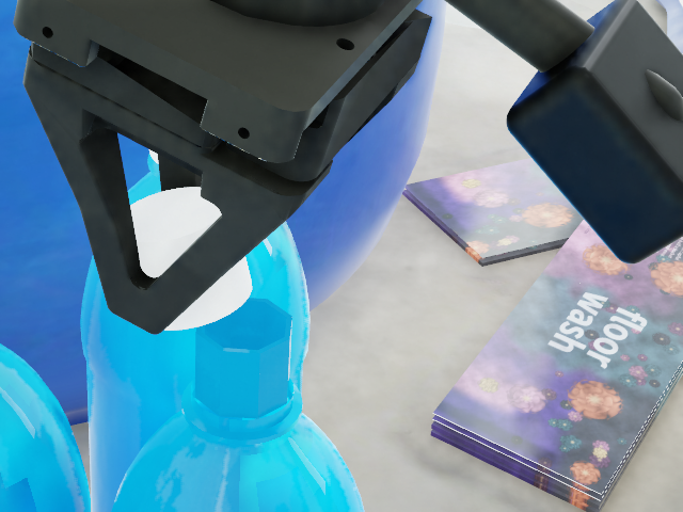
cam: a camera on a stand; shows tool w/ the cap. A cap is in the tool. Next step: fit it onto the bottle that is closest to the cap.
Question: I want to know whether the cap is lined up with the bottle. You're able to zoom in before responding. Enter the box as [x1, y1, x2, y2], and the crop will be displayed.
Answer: [0, 100, 380, 480]
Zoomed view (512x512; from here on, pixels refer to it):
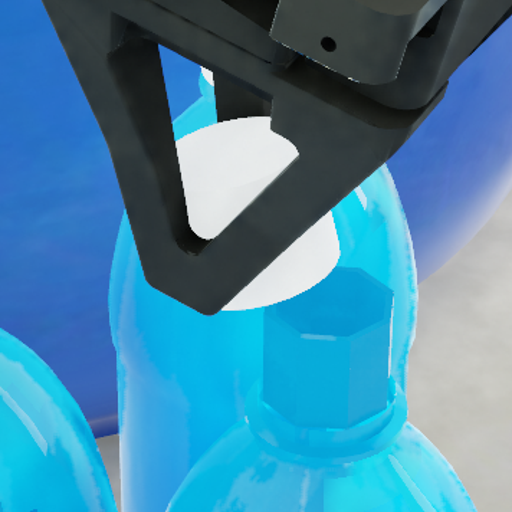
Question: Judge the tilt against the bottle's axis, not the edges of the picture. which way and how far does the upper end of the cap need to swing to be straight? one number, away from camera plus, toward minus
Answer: -6°
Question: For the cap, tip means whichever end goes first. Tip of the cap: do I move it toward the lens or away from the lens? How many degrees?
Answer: Away from the lens, 6°
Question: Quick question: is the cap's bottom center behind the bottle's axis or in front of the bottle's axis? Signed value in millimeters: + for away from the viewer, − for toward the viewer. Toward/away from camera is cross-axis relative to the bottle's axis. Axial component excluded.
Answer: 1.6
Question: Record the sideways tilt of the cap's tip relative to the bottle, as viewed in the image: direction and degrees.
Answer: Right, 14°
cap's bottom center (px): [259, 266]
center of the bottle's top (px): [329, 302]
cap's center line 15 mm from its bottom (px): [240, 196]
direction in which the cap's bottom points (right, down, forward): [0.19, 0.87, 0.46]
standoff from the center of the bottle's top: 6.7 mm
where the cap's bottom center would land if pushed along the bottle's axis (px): [259, 295]
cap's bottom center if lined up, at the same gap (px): [330, 272]
